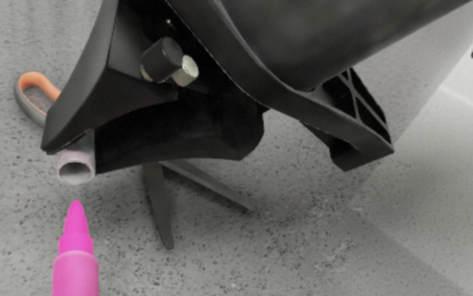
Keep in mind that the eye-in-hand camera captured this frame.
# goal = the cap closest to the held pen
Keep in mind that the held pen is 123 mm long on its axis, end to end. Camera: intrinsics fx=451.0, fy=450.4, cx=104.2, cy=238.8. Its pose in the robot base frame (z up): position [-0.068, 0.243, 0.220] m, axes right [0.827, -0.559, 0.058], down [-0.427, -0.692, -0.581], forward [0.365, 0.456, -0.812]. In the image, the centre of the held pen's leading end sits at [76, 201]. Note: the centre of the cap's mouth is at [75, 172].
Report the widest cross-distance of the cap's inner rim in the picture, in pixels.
32
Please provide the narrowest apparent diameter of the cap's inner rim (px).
22
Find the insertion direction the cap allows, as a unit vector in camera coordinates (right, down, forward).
[-0.03, -0.84, 0.55]
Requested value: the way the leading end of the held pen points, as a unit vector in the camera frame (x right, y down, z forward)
[-0.03, -0.84, 0.54]
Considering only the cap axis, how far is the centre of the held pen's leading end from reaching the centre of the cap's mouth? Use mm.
17.9 mm
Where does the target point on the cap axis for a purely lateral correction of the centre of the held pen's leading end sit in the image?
[75, 209]
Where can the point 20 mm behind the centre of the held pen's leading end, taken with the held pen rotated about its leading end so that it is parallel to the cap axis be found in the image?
[76, 248]
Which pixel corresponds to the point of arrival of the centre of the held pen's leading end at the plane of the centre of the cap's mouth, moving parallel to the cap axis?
[76, 163]
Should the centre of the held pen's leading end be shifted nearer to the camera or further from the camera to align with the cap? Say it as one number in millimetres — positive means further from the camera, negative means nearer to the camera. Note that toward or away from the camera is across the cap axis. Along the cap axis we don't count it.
5.2
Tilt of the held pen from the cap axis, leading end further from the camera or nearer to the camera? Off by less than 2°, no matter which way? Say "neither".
neither
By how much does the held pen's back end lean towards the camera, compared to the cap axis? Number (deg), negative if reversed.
-0.8
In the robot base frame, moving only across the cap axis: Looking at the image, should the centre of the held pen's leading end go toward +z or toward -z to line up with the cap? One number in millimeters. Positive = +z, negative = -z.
-5.2
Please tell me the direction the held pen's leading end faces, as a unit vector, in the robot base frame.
[0.53, 0.84, 0.05]
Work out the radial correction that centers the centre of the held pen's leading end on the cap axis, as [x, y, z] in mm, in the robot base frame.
[-0.2, 0.4, -5.2]
